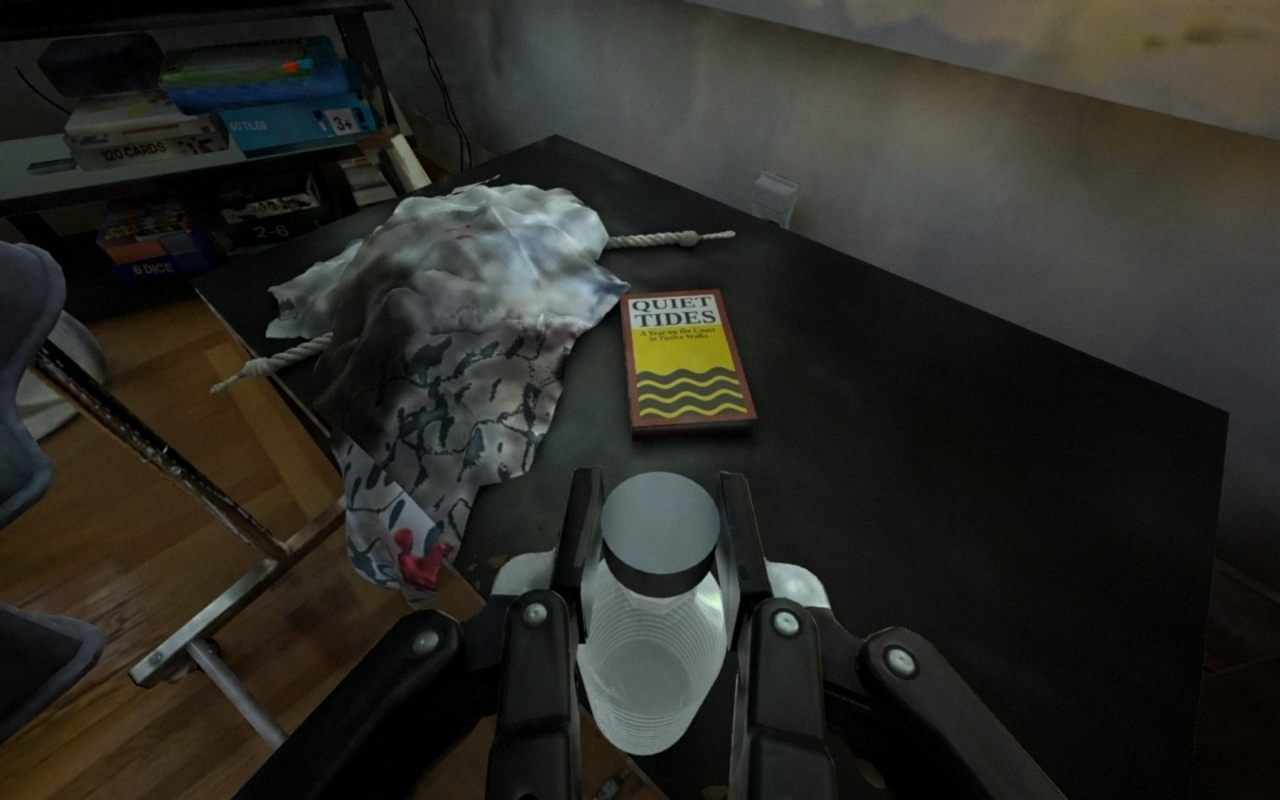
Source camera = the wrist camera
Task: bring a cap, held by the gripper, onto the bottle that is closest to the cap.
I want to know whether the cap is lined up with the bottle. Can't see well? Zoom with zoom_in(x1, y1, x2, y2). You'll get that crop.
zoom_in(520, 470, 770, 720)
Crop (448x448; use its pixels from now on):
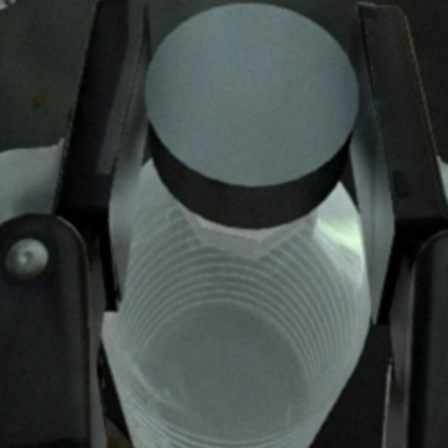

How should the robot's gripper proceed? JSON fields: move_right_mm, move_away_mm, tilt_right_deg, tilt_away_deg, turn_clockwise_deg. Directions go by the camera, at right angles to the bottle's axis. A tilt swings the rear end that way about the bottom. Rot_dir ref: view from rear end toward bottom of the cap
{"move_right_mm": 0.2, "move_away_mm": 3.8, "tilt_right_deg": 2, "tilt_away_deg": -6, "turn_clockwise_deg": 0}
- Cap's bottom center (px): (248, 132)
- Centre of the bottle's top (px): (246, 166)
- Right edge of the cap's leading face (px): (349, 144)
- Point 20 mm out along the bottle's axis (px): (252, 112)
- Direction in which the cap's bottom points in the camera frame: [0.00, 0.73, 0.68]
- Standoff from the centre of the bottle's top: 21 mm
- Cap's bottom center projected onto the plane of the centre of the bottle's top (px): (242, 188)
